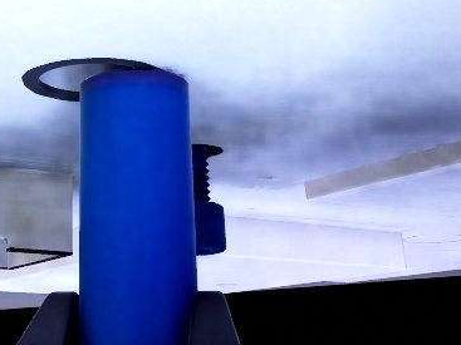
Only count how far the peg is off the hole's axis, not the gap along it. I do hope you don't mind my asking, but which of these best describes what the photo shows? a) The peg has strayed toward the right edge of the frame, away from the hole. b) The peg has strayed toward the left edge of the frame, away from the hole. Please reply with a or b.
a
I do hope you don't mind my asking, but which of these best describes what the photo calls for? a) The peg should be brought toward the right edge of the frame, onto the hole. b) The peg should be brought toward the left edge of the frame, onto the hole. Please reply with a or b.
b
